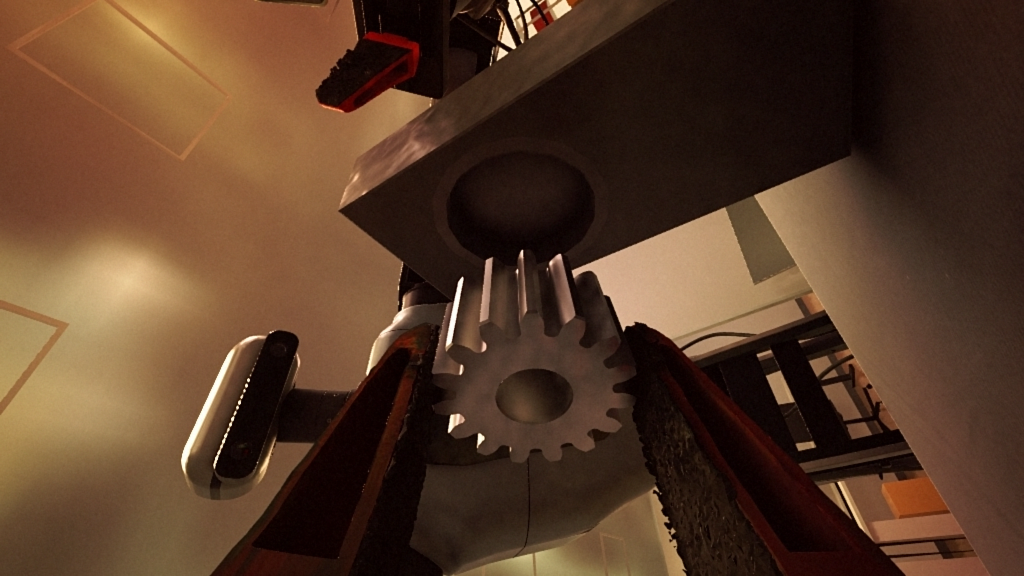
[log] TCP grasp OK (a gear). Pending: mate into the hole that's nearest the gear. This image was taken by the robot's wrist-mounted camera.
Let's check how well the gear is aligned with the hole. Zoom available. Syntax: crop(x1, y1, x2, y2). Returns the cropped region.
crop(370, 70, 770, 470)
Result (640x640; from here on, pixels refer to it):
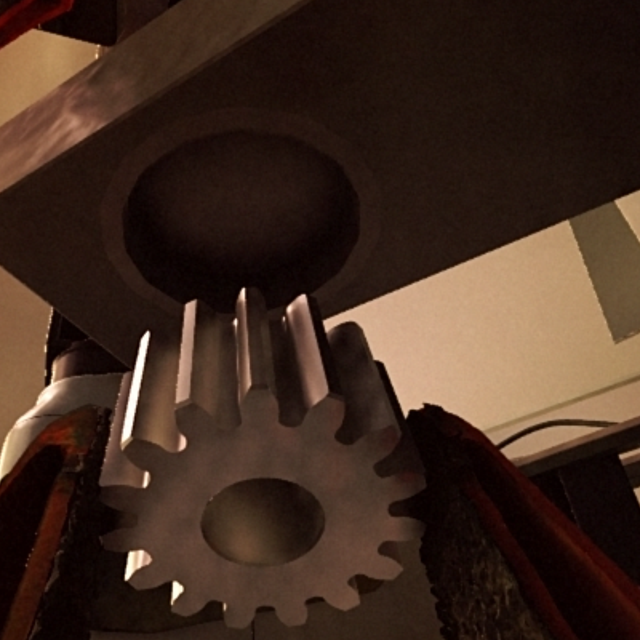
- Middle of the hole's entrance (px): (241, 234)
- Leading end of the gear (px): (254, 405)
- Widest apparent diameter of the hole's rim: 239 px
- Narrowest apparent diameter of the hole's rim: 183 px
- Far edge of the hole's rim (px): (246, 313)
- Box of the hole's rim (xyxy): [122, 129, 359, 313]
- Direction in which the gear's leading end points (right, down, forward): [-0.01, -0.52, 0.86]
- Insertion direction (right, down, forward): [-0.03, -0.78, 0.63]
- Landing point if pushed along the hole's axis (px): (243, 236)
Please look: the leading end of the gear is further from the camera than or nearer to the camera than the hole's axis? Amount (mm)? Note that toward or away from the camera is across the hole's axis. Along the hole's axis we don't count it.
0.7 mm further
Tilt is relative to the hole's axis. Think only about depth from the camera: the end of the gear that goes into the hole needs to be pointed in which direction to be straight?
Toward the camera
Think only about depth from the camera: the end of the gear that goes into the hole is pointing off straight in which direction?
Away from the camera
